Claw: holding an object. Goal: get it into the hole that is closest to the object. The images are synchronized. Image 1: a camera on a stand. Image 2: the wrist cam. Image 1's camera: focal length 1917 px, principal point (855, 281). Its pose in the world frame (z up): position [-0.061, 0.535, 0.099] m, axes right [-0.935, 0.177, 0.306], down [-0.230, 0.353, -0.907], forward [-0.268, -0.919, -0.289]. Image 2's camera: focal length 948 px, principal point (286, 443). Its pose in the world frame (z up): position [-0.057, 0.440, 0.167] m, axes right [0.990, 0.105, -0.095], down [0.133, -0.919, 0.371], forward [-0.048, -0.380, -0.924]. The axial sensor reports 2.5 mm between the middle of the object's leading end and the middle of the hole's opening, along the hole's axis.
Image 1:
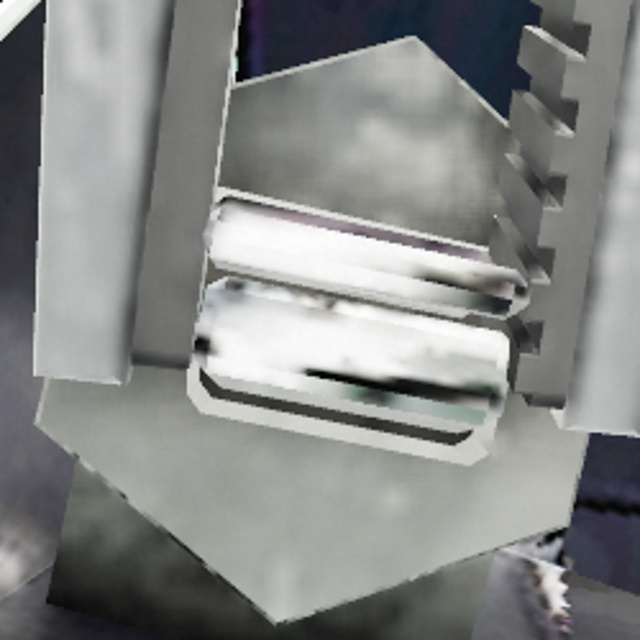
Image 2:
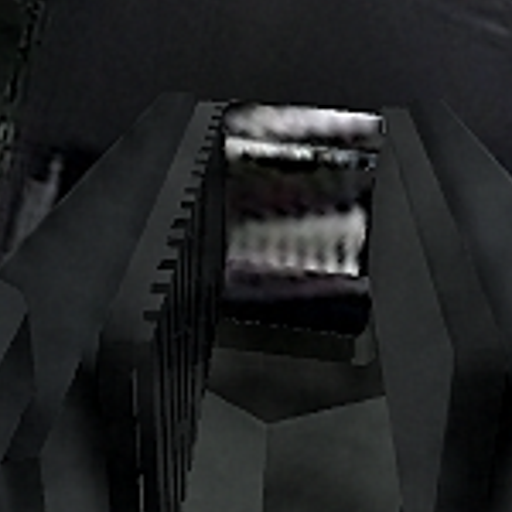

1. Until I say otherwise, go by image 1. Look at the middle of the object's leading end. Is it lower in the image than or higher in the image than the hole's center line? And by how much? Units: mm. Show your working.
Leading end at (345, 324), hole at (346, 328)
Gap along the axis ≈ 2.5 mm
Pushed straight in, it lands at (344, 323)
Its miss has a component of 5.5 px toward the top of the picture
Scale that way ≈ 14.51 px/mm
Offset = 5.5 / 14.51 = 0.4 mm
Answer: 0.4 mm higher
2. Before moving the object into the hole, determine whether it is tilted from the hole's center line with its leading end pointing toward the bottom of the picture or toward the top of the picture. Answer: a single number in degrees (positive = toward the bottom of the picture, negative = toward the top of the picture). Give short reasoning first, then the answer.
Leading end at (345, 324)
20 mm back along its center line: (351, 298)
If it were straight, that would be at (352, 334)
The difference has a component of 35.0 px toward the top of the picture
At about 17.35 px/mm, that's 35.0 / 17.35 = 2.0 mm
Its tail end leans asin(2.0 / 20) = 6° that way, so its leading end points toward the bottom of the picture
Answer: +6
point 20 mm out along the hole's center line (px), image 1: (352, 339)
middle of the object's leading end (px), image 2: (290, 306)
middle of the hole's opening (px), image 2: (288, 320)
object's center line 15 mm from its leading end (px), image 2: (300, 207)
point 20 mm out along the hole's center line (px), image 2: (299, 179)
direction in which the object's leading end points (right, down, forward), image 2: [-0.08, 0.65, 0.75]
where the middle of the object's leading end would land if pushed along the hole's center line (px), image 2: (289, 321)
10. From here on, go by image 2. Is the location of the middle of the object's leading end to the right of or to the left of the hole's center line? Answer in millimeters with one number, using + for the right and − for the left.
+0.2
